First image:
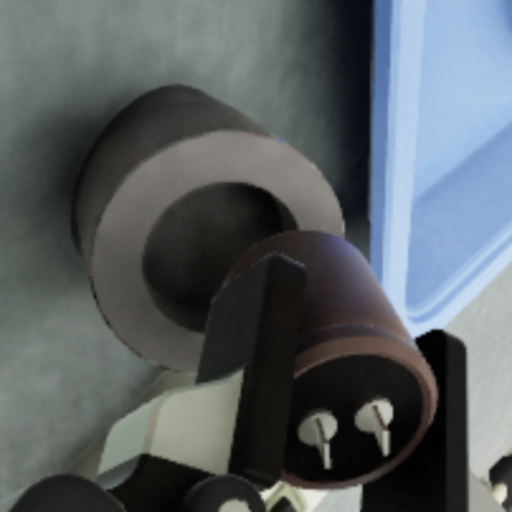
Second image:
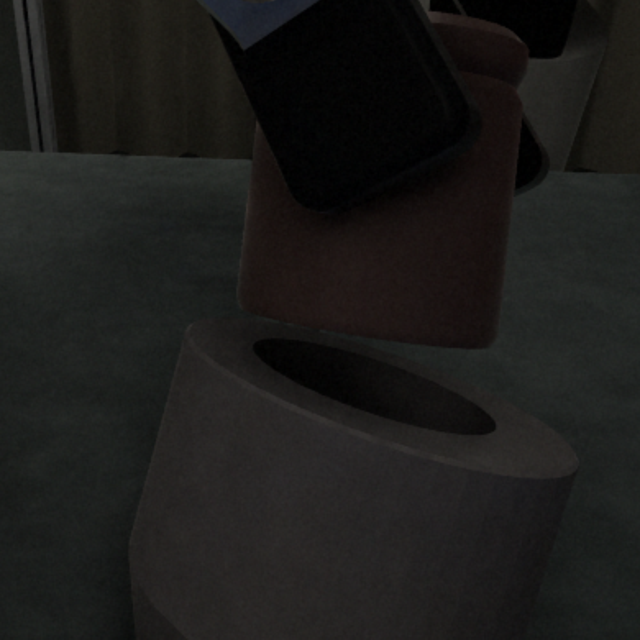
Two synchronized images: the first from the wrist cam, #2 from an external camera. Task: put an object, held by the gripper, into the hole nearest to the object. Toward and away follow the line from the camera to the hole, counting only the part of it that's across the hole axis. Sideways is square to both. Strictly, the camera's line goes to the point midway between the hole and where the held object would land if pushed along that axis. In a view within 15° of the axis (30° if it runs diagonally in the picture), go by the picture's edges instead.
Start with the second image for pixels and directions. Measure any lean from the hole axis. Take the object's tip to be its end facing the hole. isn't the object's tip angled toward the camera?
yes

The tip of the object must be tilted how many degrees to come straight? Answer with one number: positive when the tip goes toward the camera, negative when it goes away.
-4.5°

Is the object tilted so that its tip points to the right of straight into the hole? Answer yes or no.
yes

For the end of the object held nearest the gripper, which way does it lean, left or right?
left

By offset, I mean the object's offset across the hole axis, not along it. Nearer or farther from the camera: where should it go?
farther

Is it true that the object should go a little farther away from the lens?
Yes
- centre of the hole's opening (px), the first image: (225, 260)
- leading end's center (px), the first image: (296, 297)
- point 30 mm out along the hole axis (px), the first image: (266, 321)
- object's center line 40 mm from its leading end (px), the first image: (348, 428)
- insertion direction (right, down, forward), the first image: [-0.36, -0.36, 0.86]
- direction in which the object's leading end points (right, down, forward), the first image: [-0.25, -0.49, 0.83]
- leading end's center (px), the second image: (360, 324)
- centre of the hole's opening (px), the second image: (369, 381)
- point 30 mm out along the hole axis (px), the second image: (426, 184)
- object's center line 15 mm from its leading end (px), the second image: (372, 213)
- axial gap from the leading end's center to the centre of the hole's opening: 10.0 mm
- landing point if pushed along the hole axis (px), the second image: (339, 394)
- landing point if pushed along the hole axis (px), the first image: (281, 279)

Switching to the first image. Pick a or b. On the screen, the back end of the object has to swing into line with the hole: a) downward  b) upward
b

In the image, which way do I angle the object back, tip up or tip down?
Tip down
